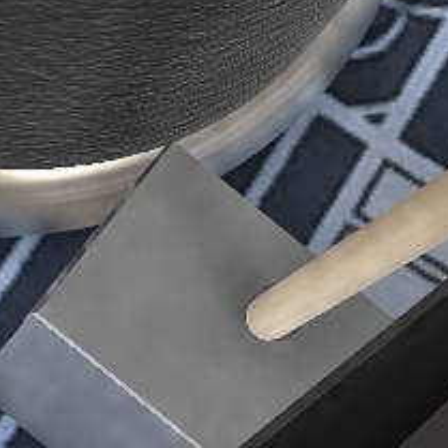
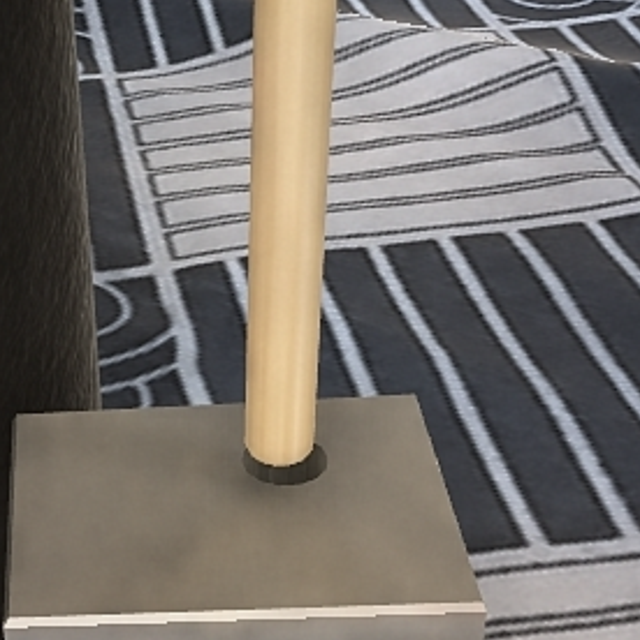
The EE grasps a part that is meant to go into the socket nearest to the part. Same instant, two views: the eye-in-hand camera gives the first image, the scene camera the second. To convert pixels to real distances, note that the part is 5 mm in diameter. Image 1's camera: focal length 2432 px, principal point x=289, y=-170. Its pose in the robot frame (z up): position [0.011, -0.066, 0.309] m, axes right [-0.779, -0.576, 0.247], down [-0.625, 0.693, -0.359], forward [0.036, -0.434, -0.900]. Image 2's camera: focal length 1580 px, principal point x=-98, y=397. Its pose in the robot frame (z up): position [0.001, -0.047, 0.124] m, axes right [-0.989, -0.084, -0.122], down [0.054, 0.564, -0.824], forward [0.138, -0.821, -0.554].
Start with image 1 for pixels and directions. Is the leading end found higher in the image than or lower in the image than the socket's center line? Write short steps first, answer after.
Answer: Leading end at x=267, y=318, socket at x=276, y=312
Gap along the axis ≈ 2.4 mm
Pushed straight in, it lands at x=261, y=322
Its miss has a component of 10.8 px toward the bottom of the picture
Scale that way ≈ 9.21 px/mm
Offset = 10.8 / 9.21 = 1.2 mm
Final answer: Lower

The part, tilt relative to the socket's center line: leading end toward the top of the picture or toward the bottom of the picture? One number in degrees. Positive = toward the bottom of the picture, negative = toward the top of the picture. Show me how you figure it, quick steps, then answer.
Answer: Leading end at x=267, y=318
50 mm back along its center line: x=397, y=236
If it were straight, that would be at x=400, y=218
The difference has a component of 18.5 px toward the bottom of the picture
At about 11.09 px/mm, that's 18.5 / 11.09 = 1.7 mm
Its back end leans asin(1.7 / 50) = 2° that way, so its leading end points toward the top of the picture
Final answer: -2

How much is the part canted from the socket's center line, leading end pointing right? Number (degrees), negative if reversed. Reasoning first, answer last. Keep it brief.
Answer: Leading end at x=267, y=318
50 mm back along its center line: x=397, y=236
If it were straight, that would be at x=400, y=218
The difference has a component of 3.1 px left
At about 10.76 px/mm, that's 3.1 / 10.76 = 0.3 mm
Its back end leans asin(0.3 / 50) = 0° that way
Final answer: 0
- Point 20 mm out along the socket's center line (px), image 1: x=324, y=276
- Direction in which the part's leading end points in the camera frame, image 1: [-0.24, 0.33, 0.91]
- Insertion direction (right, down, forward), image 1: [-0.25, 0.36, 0.90]
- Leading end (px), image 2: x=278, y=449
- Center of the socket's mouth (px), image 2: x=284, y=459
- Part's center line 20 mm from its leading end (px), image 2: x=287, y=212
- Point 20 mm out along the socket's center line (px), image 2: x=288, y=226
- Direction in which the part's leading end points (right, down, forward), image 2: [0.11, 0.81, 0.58]
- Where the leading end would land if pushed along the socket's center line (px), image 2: x=278, y=475

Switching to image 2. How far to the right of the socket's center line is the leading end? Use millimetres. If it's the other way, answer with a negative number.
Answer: -0.4
